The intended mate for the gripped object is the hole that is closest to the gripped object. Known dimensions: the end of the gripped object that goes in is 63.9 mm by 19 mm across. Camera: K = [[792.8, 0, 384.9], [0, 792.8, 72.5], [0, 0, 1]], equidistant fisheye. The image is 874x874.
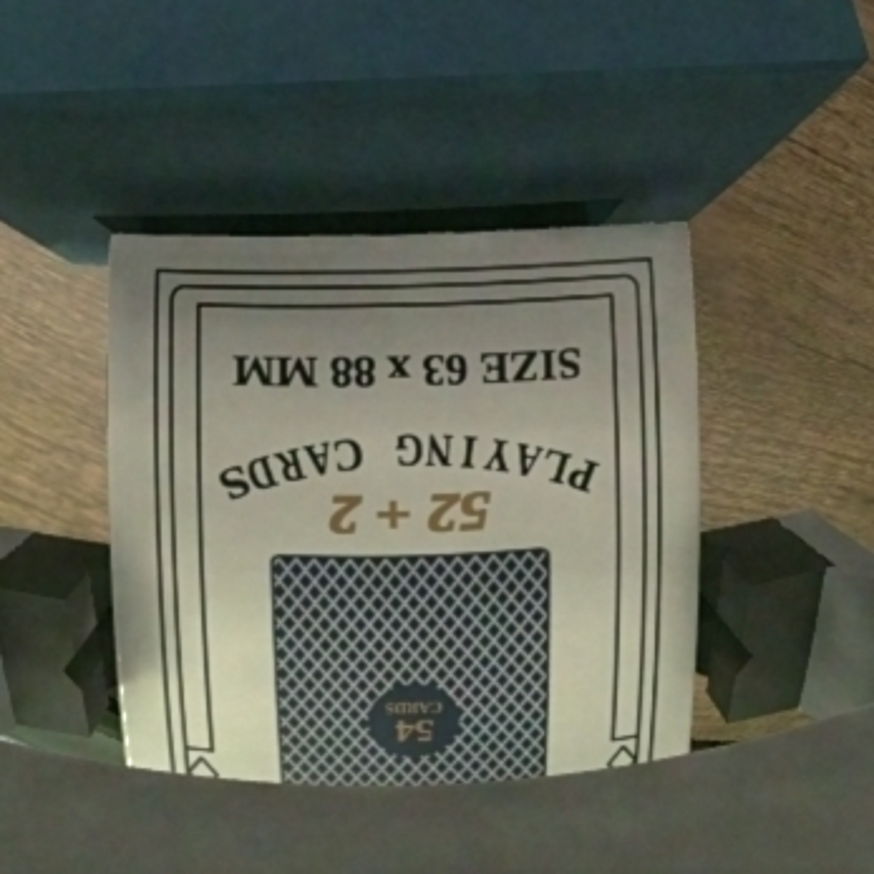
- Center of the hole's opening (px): [358, 234]
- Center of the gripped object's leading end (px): [399, 242]
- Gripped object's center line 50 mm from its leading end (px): [406, 653]
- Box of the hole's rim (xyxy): [89, 197, 626, 254]
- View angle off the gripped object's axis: 83 deg
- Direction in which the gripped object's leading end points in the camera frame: [-0.02, -0.95, 0.33]
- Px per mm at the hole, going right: 7.5
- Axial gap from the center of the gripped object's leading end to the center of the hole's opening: 4.3 mm
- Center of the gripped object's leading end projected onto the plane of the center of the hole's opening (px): [398, 207]
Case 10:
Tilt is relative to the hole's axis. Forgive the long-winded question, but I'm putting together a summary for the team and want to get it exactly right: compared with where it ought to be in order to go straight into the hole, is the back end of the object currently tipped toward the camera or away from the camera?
Away
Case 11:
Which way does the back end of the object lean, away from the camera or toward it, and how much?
Away from the camera, 7 degrees.
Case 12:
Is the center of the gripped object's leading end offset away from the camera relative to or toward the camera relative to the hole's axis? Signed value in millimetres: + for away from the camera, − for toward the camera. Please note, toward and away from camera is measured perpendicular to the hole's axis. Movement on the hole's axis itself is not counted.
-12.3
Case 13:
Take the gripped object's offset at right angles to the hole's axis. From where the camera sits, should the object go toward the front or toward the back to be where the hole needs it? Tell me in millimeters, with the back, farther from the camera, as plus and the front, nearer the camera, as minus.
+12.3 mm
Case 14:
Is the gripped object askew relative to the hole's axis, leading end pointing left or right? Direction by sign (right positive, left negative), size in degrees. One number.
1
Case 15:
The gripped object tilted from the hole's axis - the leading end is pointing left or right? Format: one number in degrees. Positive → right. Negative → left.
1
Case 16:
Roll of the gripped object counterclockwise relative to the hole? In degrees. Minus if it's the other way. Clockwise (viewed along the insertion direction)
-1
